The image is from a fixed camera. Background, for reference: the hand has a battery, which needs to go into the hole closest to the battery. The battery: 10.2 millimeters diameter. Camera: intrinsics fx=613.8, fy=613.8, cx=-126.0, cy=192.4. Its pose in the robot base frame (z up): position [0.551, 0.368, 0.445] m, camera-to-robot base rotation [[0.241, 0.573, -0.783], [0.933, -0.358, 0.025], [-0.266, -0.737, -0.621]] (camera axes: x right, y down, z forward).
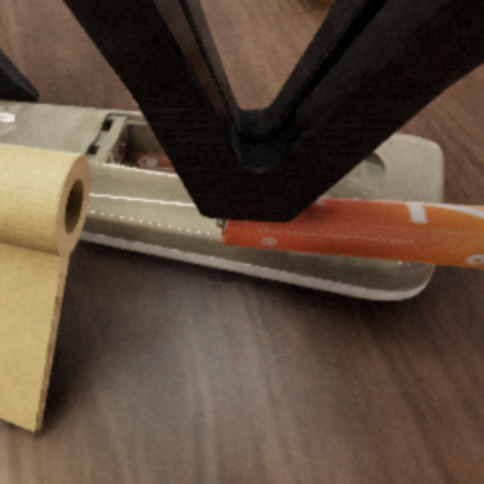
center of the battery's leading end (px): (216, 217)
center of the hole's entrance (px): (74, 206)
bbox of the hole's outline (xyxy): [64, 178, 83, 234]
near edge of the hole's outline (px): (66, 205)
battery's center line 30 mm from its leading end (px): (416, 232)
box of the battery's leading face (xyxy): [213, 192, 220, 243]
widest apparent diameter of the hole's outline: 56 px
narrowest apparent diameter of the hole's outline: 16 px
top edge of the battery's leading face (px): (218, 191)
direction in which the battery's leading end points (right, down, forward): [-0.91, -0.07, 0.40]
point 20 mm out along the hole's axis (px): (173, 224)
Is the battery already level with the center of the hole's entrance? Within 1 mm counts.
no
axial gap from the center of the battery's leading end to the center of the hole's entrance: 27.4 mm
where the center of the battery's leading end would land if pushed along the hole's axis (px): (73, 193)
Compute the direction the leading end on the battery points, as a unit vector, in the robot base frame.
[-0.57, -0.82, 0.04]
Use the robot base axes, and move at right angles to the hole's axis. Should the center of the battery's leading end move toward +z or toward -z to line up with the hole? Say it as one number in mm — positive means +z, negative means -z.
-3.7
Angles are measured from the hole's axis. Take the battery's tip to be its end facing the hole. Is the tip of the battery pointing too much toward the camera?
Yes
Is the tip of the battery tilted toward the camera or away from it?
toward
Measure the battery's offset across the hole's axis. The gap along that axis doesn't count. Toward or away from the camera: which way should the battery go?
Away from the camera
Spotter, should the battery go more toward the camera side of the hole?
No
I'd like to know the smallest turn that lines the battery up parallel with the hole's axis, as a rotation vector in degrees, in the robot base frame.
[2, -2, -11]
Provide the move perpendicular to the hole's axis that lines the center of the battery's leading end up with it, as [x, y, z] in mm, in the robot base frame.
[0.1, -0.1, -3.7]
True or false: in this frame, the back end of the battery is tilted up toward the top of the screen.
True
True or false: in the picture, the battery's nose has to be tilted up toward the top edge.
True
